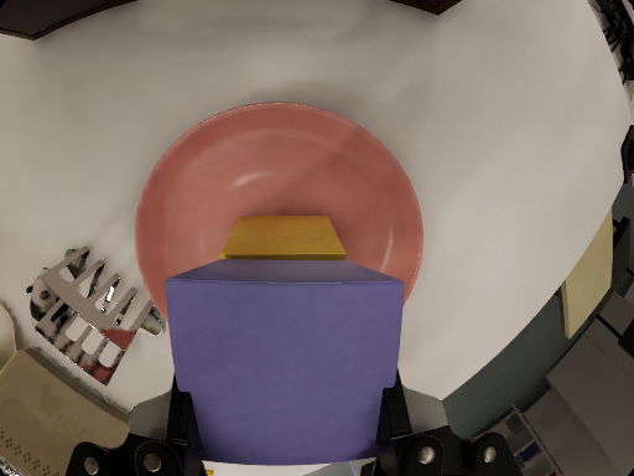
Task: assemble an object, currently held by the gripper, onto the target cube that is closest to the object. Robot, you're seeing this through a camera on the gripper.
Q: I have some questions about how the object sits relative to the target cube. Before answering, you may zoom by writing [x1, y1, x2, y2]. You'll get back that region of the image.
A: [120, 166, 430, 476]
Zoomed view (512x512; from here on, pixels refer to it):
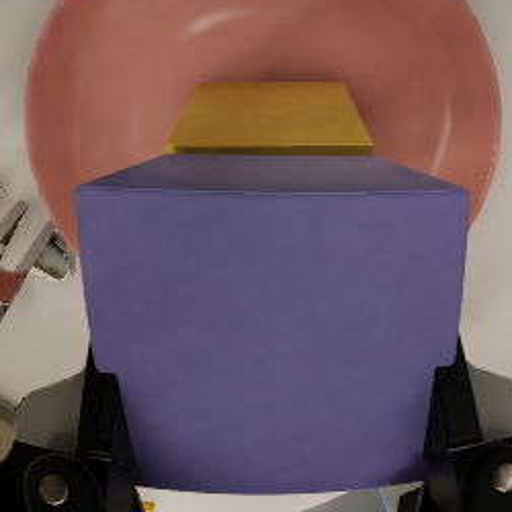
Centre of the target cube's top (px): (270, 234)
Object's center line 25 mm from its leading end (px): (272, 292)
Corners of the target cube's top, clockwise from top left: (162, 145), (375, 144), (359, 300), (187, 303)
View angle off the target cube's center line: 36°
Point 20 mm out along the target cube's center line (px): (271, 278)
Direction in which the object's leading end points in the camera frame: [-0.12, 0.00, 0.99]
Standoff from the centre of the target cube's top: 13 mm
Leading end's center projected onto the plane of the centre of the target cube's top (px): (271, 232)
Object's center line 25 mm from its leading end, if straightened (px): (273, 324)

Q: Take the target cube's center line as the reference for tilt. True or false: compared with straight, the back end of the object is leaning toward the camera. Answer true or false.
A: true

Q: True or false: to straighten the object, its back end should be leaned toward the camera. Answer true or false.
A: false

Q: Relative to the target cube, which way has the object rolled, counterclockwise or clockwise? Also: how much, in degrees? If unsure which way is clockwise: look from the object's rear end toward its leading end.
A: 1° clockwise

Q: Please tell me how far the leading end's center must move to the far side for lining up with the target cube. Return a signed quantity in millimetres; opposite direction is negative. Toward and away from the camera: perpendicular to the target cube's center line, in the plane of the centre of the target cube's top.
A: 1

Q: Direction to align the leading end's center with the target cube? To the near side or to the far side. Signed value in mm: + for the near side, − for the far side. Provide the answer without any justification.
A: -1
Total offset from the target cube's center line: 1 mm
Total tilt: 21°
